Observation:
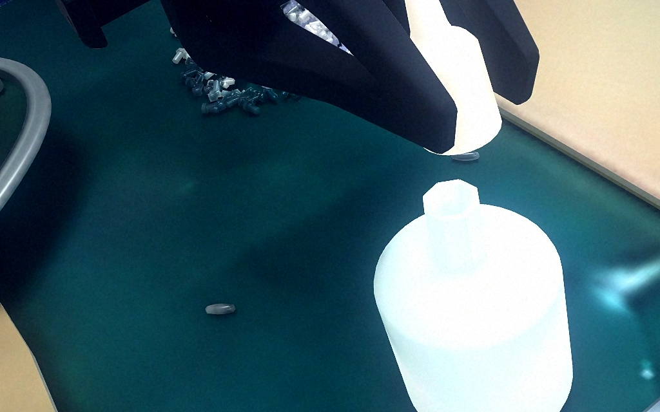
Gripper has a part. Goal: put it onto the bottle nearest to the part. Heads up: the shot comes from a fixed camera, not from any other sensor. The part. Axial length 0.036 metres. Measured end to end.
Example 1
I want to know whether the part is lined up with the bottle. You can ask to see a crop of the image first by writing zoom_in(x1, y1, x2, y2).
zoom_in(340, 0, 650, 310)
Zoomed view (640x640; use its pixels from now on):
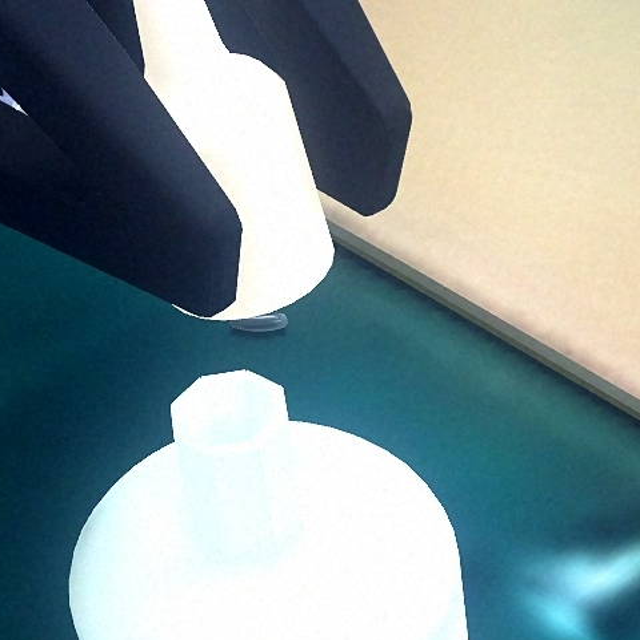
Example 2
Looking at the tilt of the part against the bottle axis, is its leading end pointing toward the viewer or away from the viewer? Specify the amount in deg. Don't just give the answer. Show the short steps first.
If it were straight, the part would be seen about 50° from end-on
It's seen about 55° from end-on
Its back end leans 55 - 50 = 5° away from the viewer, so its leading end points toward the viewer
Final answer: 5° toward
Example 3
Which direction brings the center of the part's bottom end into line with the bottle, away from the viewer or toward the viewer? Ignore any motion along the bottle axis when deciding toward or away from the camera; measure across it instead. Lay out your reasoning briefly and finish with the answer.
Leading end at (247, 266), bottle at (229, 411)
Gap along the axis ≈ 20.9 mm
Pushed straight on, it lands at (270, 413)
Its miss has a component of 8.3 px toward the viewer
Scale that way ≈ 6.59 px/mm
Offset = 8.3 / 6.59 = 1.3 mm
Final answer: Away
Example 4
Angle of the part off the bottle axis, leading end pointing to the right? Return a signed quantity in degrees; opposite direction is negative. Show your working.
Leading end at (247, 266)
20 mm back along its center line: (201, 93)
If it were straight, that would be at (220, 100)
The difference has a component of 17.3 px to the left
At about 11.09 px/mm, that's 17.3 / 11.09 = 1.6 mm
Its back end leans asin(1.6 / 20) = 5° that way, so its leading end points to the right
Final answer: 5
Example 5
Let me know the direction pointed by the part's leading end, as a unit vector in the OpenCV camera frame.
[0.30, 0.74, 0.60]
